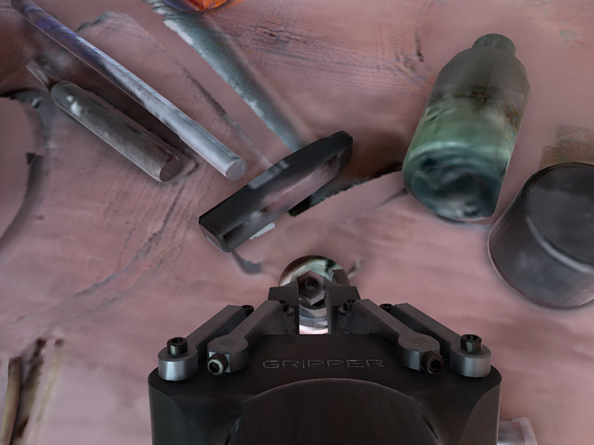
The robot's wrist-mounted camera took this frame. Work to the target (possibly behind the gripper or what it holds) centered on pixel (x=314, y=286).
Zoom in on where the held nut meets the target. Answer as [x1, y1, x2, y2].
[240, 230, 350, 340]
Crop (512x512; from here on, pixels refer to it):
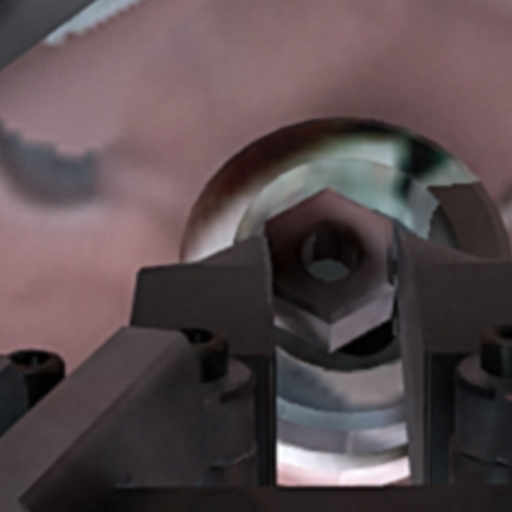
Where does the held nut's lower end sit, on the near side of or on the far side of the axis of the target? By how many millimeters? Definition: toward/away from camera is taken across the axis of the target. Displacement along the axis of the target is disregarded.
3.1 mm to the near side
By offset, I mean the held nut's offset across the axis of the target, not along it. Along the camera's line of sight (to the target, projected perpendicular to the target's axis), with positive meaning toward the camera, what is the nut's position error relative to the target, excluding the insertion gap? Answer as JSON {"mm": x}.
{"mm": 3.1}
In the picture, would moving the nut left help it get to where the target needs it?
No
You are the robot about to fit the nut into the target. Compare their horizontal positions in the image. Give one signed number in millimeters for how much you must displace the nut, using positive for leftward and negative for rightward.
-2.0 mm
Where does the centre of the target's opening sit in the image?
[346, 262]
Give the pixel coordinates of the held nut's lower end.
[327, 287]
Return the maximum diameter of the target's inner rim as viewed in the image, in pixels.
226
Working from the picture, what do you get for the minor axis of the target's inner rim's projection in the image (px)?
209
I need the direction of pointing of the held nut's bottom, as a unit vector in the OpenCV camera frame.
[0.01, 0.51, 0.86]
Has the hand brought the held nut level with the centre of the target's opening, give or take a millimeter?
yes
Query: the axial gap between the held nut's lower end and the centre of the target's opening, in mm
0.2
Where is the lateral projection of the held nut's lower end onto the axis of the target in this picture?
[346, 262]
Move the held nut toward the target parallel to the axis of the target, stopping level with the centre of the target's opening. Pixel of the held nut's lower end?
[327, 287]
